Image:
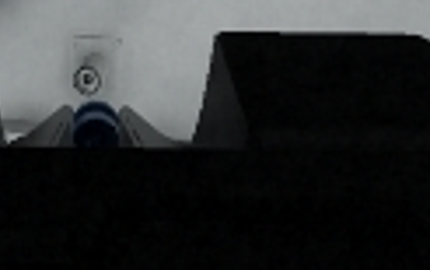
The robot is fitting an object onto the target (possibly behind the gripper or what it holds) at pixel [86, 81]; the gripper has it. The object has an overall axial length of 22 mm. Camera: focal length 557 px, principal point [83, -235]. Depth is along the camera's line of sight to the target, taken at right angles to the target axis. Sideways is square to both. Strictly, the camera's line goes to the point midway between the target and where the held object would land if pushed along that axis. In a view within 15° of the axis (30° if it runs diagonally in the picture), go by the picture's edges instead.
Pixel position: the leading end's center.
[95, 130]
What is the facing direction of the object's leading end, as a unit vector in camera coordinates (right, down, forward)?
[0.03, 0.31, 0.95]
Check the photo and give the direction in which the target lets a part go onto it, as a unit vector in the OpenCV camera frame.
[0.20, 0.21, 0.96]
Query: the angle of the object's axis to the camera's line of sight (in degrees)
15°
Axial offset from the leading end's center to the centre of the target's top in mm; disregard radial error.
Unclear at this size: about 13 to 34 mm. A closer look would settle it.
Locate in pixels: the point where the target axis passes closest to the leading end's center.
[71, 107]
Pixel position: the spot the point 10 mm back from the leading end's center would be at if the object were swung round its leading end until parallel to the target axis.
[88, 146]
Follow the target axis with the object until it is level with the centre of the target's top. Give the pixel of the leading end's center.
[108, 101]
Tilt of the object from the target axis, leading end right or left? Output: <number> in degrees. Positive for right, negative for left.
-6
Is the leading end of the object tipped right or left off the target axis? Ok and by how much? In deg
left, 6°
